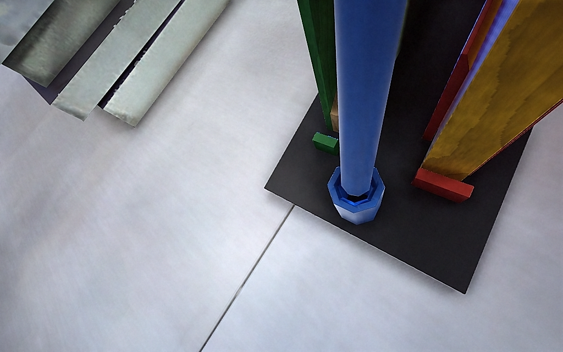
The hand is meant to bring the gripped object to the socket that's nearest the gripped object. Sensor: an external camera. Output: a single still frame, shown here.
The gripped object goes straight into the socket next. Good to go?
Not yet. Tilt the gripped object's rear end 5° left and 10° towards the camera, pivoting on its bottom. Move the gripped object 0.8 mm away from the camera. Then push it straight in.
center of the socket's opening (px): (354, 185)
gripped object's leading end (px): (355, 186)
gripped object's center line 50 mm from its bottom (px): (366, 51)
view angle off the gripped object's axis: 26°
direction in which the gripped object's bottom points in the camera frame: [0.24, 0.48, 0.84]
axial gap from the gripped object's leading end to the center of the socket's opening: 1.0 mm
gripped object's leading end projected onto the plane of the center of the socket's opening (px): (355, 187)
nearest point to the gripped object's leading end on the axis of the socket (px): (354, 184)
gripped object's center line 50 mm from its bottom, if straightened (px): (342, 96)
